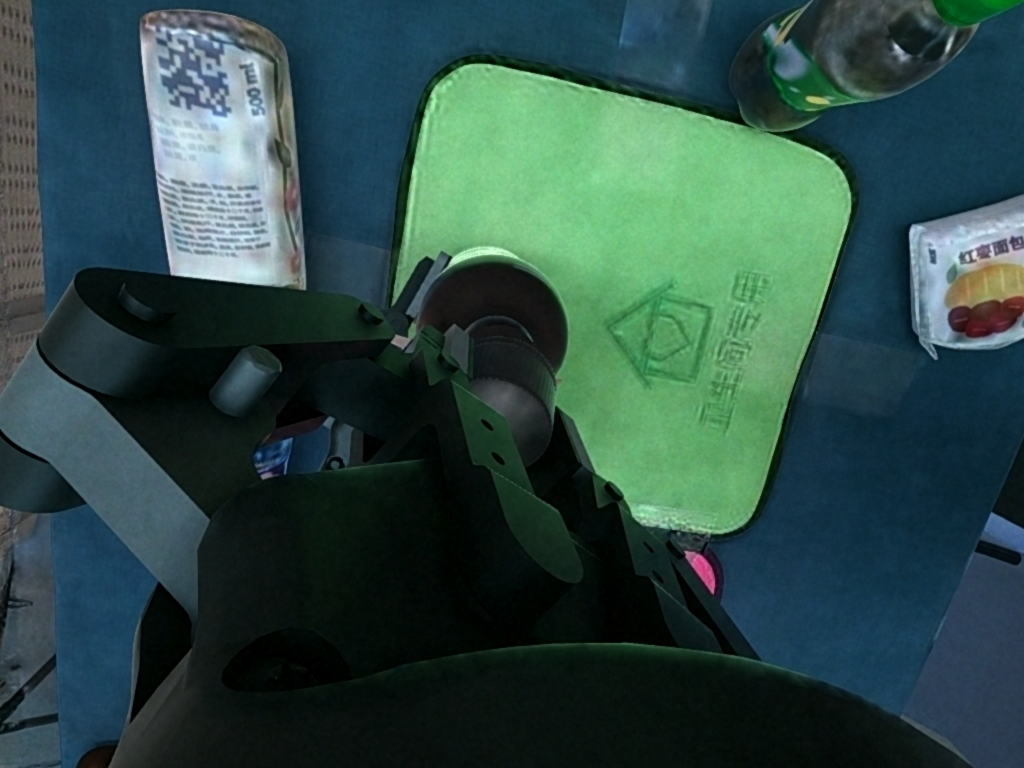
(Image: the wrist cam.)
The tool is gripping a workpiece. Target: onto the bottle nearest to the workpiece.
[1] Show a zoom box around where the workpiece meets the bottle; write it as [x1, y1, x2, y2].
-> [400, 290, 610, 500]
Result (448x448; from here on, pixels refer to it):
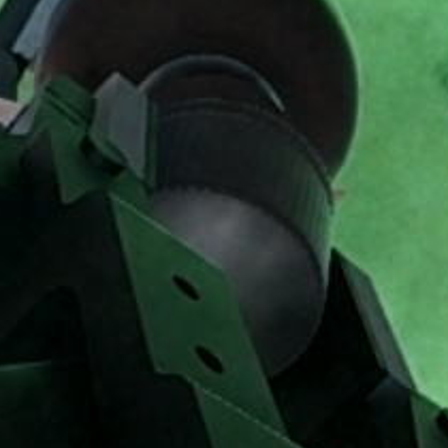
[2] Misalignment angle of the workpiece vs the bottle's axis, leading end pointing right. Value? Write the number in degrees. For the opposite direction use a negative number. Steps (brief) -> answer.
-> Leading end at (216,200)
10 mm back along its center line: (208,240)
If it were straight, that would be at (221,221)
The difference has a component of 13.4 px left
At about 7.58 px/mm, that's 13.4 / 7.58 = 1.8 mm
Its rear end leans asin(1.8 / 10) = 10° that way, so its leading end points right
Answer: 10
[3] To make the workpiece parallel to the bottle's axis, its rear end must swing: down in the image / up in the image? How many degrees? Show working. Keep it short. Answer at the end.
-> Leading end at (216,200)
10 mm back along its center line: (208,240)
If it were straight, that would be at (221,221)
The difference has a component of 20.6 px down in the image
At about 7.27 px/mm, that's 20.6 / 7.27 = 2.8 mm
Its rear end leans asin(2.8 / 10) = 16° that way, so its leading end points up in the image
Answer: 16° up
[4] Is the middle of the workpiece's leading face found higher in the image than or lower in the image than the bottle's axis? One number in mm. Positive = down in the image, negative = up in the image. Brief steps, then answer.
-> Leading end at (216,200), bottle at (210,163)
Gap along the axis ≈ 19.8 mm
Pushed straight on, it lands at (208,167)
Its miss has a component of 3.9 px down in the image
Scale that way ≈ 6.25 px/mm
Offset = 3.9 / 6.25 = 0.6 mm
Answer: 0.6
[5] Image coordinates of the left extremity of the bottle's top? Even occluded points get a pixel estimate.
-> (120,165)
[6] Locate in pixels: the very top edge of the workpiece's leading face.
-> (211,95)
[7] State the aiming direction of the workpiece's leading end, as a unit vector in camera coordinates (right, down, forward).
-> [0.10, -0.53, 0.84]
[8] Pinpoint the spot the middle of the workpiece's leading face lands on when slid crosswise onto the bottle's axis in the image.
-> (218,196)
